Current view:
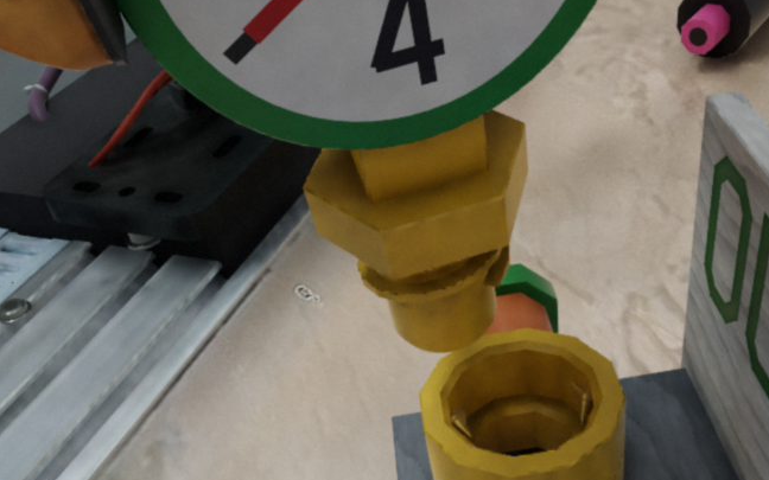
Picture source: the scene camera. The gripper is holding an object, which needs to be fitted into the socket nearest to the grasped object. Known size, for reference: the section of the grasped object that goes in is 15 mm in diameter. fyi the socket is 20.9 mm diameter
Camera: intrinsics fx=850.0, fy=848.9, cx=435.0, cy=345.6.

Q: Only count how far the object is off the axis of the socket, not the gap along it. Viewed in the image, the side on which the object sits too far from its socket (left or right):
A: Left
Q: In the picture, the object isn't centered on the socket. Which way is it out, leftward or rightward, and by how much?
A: Leftward, 9.3 mm
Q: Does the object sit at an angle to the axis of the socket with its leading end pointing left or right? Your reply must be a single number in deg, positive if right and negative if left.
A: 0.9
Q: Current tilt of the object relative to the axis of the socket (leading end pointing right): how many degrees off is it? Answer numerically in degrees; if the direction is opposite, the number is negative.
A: 0.9
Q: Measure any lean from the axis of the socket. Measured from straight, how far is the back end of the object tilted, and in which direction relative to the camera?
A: 7.1°, toward the camera
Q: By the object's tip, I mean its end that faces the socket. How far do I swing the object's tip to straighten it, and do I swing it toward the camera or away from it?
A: 7.1°, toward the camera
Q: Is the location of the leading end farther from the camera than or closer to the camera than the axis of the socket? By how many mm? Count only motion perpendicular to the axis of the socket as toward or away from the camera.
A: Farther, 6.8 mm
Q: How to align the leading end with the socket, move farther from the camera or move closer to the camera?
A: Closer
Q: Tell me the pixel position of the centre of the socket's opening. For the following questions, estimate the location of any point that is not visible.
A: (519, 394)
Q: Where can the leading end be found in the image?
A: (445, 318)
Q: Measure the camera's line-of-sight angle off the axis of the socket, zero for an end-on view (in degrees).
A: 44.4°
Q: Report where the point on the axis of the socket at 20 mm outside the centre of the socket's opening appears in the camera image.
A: (510, 286)
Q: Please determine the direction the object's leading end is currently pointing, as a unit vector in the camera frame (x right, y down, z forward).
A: [0.13, 0.65, 0.75]
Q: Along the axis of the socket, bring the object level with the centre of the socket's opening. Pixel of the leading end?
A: (453, 370)
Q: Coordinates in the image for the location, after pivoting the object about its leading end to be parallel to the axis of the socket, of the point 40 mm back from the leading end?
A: (403, 48)
